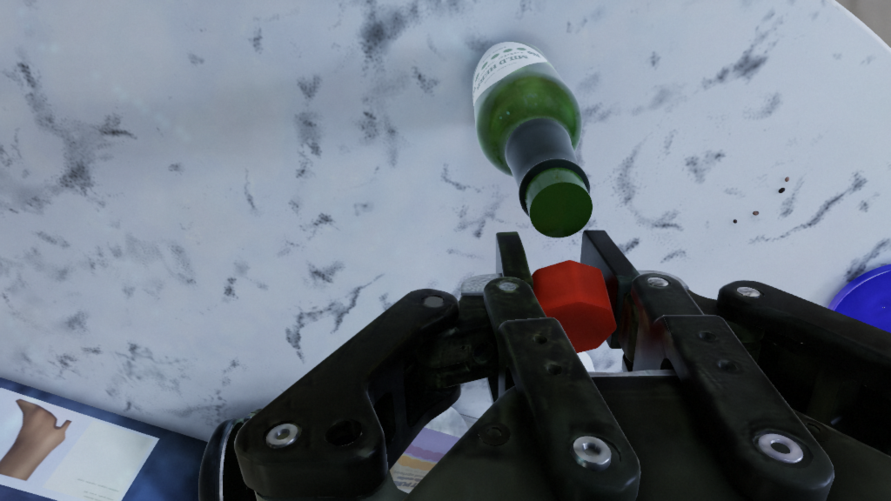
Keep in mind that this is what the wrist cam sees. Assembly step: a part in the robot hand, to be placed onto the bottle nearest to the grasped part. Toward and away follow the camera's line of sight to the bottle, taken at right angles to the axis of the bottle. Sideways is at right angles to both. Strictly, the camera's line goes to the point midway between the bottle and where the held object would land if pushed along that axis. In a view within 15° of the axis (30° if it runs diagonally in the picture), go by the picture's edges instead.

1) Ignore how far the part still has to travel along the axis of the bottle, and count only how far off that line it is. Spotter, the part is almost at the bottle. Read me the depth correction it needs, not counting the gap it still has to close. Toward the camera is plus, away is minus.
+10.0 mm
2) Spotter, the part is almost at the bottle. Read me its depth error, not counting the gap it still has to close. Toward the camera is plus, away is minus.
-10.0 mm
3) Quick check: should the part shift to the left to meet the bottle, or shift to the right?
It should shift to the right.
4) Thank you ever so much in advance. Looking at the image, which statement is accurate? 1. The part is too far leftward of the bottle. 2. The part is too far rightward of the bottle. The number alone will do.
1
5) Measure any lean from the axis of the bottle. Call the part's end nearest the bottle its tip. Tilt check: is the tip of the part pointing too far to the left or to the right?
right
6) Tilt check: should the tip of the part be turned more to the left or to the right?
left
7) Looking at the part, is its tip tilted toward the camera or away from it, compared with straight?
toward
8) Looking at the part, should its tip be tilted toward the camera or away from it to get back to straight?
away
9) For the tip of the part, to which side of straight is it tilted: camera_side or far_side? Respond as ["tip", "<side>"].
["tip", "camera_side"]
